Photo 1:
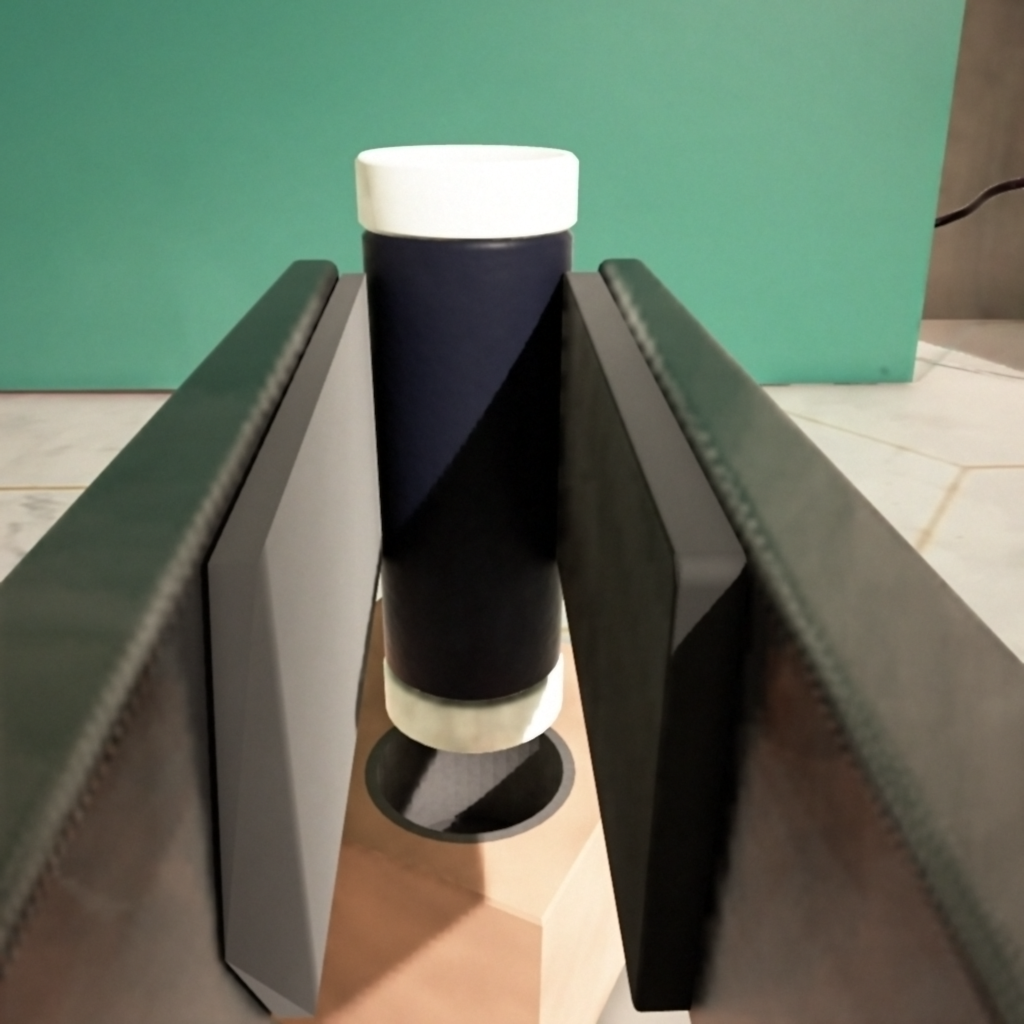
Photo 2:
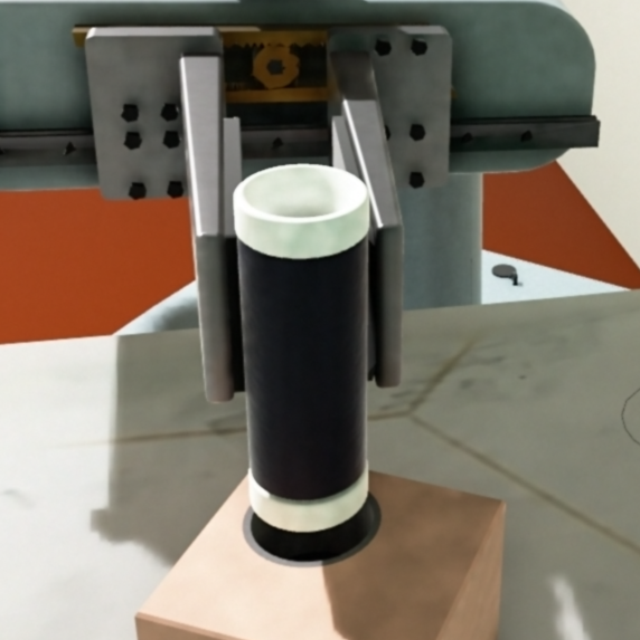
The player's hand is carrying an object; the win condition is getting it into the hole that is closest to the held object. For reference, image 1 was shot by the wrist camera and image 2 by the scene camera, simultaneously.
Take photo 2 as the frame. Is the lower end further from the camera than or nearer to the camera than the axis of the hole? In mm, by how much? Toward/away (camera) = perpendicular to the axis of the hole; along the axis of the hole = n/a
2 mm nearer
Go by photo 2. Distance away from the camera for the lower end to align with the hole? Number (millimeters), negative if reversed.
2
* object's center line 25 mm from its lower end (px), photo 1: (471, 492)
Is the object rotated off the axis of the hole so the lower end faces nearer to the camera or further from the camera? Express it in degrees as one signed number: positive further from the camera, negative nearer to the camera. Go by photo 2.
1
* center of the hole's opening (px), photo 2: (312, 519)
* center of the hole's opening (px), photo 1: (470, 766)
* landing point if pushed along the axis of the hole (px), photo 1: (474, 754)
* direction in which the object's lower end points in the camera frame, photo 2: [-0.08, 0.88, 0.46]
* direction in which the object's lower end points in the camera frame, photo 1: [-0.01, 0.91, 0.41]
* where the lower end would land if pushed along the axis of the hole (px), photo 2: (310, 527)
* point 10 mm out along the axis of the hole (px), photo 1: (469, 692)
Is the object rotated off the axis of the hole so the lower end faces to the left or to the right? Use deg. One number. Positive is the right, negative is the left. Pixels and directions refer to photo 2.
0
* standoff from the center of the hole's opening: 7 mm
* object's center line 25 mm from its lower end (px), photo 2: (306, 371)
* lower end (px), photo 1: (474, 700)
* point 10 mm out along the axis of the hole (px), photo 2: (311, 473)
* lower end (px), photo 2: (309, 493)
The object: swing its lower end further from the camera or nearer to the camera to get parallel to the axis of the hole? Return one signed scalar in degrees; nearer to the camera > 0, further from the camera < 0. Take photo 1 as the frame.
-1
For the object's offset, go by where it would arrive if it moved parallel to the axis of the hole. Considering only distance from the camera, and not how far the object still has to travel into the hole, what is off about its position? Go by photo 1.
It is too far from the camera
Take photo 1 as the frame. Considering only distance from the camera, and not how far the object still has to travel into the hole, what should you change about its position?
Move it closer to the camera
